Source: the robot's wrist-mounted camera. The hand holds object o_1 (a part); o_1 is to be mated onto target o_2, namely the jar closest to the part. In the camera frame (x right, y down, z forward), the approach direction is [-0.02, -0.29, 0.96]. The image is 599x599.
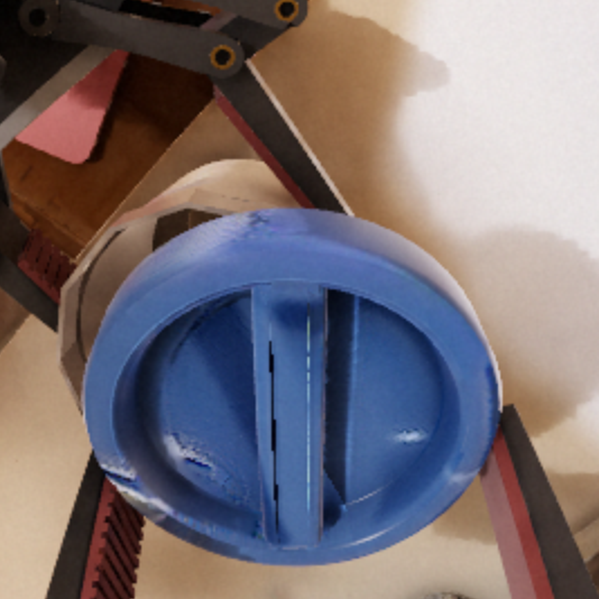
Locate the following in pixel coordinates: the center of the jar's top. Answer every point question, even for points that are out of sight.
x=204, y=357

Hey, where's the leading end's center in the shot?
x=290, y=386

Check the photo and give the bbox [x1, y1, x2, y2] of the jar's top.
[55, 204, 361, 484]

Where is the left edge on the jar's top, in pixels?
x=54, y=325

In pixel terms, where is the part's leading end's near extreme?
x=334, y=208

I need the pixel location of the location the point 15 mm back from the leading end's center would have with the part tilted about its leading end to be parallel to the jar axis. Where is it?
x=288, y=420

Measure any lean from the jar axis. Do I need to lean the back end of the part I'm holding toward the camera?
Yes.

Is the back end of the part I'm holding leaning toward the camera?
No.

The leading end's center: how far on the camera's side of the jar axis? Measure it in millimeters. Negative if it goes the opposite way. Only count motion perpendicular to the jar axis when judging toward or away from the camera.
5.1

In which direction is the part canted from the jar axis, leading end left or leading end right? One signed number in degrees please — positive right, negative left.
-3

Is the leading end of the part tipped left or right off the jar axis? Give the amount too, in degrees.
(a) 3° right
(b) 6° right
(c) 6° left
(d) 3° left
d
